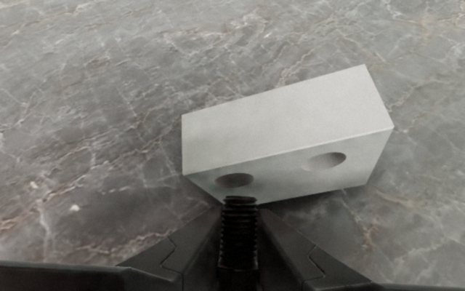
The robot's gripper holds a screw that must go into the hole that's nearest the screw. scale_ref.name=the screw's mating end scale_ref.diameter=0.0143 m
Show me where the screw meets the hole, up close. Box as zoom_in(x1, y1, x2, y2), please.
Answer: zoom_in(120, 81, 330, 291)
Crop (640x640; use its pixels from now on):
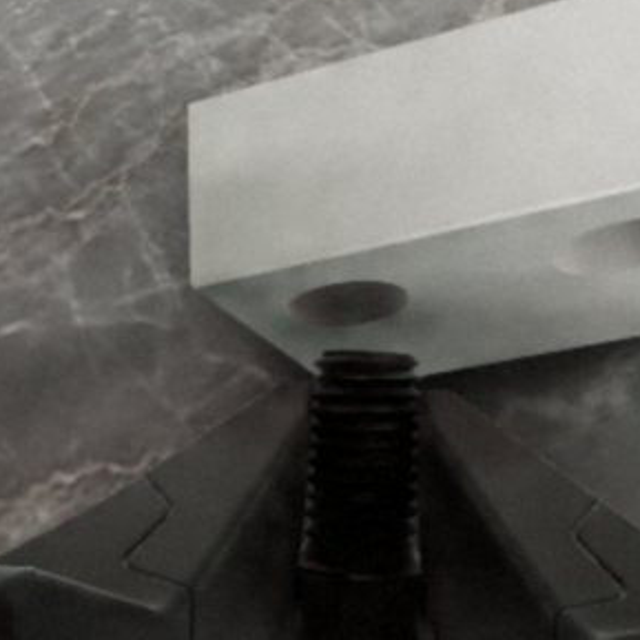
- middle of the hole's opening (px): (348, 305)
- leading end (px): (367, 353)
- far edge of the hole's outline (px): (351, 325)
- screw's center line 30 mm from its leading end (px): (356, 607)
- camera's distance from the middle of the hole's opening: 10.1 cm
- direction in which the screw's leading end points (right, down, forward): [0.05, -0.97, 0.26]
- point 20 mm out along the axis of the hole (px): (366, 468)
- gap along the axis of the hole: 5 mm
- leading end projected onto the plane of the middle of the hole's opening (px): (363, 316)
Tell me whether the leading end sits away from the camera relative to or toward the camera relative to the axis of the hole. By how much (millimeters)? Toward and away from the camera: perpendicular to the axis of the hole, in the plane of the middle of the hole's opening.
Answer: away, 5 mm
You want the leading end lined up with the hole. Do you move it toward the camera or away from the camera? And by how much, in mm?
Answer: toward, 5 mm
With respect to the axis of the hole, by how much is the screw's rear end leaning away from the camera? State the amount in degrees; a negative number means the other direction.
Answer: 13
